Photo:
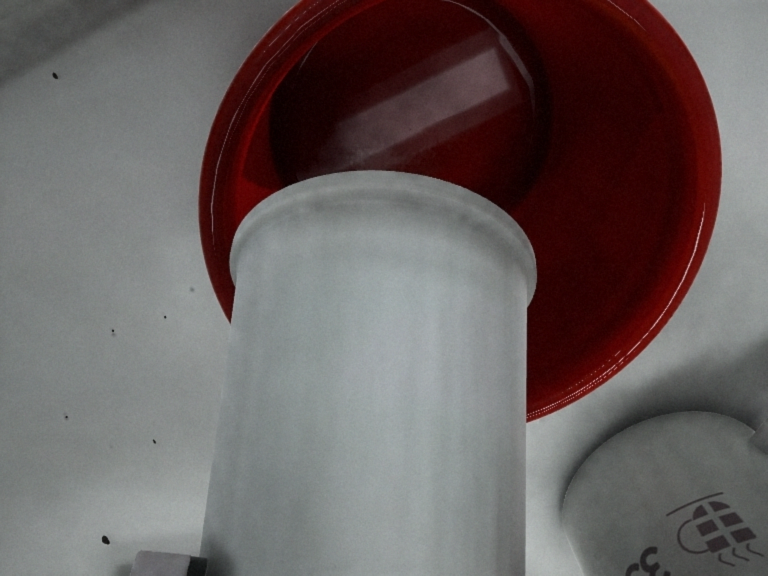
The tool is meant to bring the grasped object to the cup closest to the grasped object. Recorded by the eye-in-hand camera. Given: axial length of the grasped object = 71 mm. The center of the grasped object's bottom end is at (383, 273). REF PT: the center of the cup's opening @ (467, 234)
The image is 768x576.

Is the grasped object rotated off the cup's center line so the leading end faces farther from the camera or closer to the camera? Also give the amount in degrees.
closer, 27°
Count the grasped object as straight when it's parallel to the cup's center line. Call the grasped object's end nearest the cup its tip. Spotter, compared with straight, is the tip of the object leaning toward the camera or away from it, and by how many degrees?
Toward the camera, 27°
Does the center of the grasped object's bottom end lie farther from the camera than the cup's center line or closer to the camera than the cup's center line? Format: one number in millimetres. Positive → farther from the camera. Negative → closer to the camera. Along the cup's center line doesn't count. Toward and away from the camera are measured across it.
-5.6
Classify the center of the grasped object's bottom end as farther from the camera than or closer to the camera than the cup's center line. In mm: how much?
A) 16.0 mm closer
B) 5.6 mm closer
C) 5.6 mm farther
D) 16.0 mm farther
B
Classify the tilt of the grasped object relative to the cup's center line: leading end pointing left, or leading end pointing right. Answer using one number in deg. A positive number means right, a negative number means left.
17
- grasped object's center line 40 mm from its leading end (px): (363, 548)
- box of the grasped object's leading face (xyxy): [232, 168, 535, 345]
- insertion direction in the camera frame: [-0.08, -0.43, 0.90]
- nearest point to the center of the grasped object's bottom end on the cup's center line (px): (486, 270)
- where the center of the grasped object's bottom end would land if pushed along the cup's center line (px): (376, 236)
